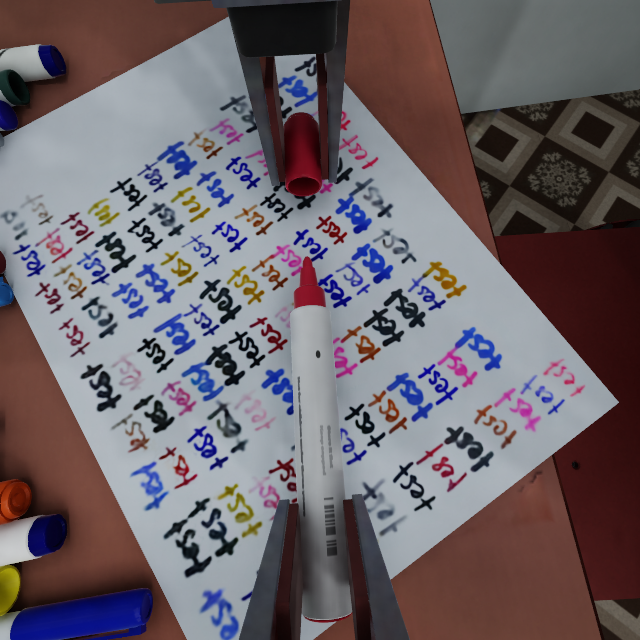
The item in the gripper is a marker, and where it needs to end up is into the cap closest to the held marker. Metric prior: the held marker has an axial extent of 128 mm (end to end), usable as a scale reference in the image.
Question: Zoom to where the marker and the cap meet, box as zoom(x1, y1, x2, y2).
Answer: zoom(180, 150, 390, 360)
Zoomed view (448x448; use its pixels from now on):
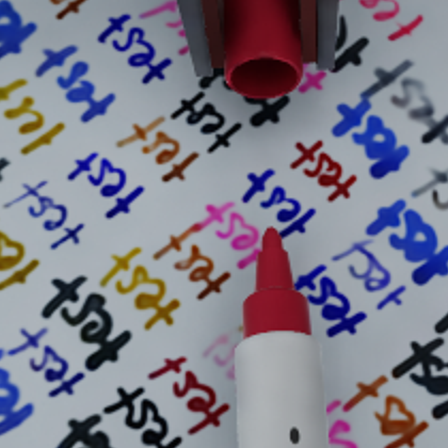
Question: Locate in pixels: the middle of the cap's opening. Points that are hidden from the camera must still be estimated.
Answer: (264, 78)
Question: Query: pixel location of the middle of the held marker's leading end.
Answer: (270, 226)
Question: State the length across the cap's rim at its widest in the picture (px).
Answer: 67 px
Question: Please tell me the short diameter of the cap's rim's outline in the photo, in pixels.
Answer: 39 px
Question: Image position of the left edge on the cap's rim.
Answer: (230, 79)
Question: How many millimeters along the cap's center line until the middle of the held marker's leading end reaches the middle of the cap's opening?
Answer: 31.2 mm
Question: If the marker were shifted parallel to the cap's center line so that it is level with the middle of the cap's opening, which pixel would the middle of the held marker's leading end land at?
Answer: (264, 89)
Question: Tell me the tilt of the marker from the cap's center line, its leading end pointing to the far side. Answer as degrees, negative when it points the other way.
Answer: 8
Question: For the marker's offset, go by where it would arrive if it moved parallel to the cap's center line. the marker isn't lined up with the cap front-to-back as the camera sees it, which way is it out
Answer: back, away from the camera
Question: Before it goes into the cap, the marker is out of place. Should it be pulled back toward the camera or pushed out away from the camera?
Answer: Pulled back
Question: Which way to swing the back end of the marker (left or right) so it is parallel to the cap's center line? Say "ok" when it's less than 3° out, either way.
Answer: ok
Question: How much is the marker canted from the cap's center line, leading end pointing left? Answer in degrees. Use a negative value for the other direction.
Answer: 1
